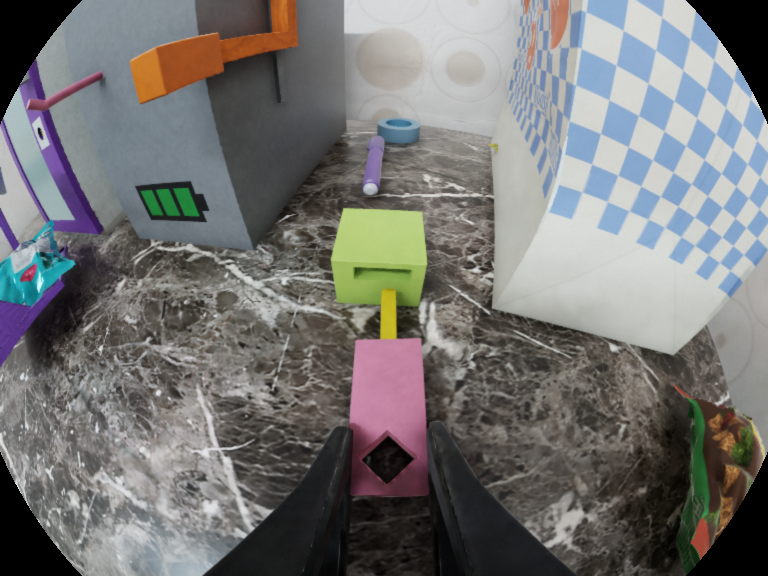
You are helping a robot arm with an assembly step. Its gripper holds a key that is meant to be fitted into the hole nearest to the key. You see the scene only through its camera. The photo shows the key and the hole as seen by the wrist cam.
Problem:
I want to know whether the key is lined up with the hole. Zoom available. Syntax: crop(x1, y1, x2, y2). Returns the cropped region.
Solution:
crop(250, 180, 580, 510)
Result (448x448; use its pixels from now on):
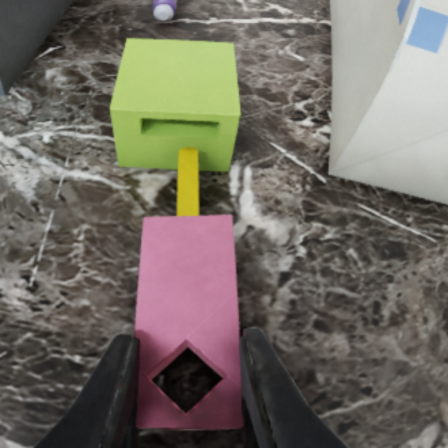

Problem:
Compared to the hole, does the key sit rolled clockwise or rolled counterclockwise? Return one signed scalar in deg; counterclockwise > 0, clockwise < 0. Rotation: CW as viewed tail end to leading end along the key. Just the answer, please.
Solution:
+5

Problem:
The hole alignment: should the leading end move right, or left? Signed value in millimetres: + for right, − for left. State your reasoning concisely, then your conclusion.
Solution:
Leading end at (188, 151), hole at (180, 128)
Gap along the axis ≈ 3.5 mm
Pushed straight in, it lands at (188, 144)
Its miss has a component of 9.3 px right
Scale that way ≈ 2.71 px/mm
Offset = 9.3 / 2.71 = 3.4 mm
=> -3.4

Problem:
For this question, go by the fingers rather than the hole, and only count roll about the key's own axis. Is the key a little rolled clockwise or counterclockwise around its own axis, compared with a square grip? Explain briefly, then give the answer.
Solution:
Across its leading end, its midline runs from (180, 151) to (196, 150)
Square in the fingers, that would run from (180, 151) to (196, 151)
So it's rolled about 2° counterclockwise
=> Counterclockwise

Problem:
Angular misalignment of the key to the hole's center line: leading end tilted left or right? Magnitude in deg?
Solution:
Left, 1 degree

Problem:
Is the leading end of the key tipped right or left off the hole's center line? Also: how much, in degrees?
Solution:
Left, 1 degree

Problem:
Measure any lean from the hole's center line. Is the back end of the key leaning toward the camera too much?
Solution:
Yes

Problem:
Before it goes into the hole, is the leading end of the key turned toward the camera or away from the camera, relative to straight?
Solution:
away

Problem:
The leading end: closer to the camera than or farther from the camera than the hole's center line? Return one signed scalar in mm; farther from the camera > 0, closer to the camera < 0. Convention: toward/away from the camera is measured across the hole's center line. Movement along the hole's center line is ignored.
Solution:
+8.5
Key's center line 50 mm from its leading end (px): (187, 275)
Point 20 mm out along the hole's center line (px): (177, 173)
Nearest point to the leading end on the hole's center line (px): (179, 135)
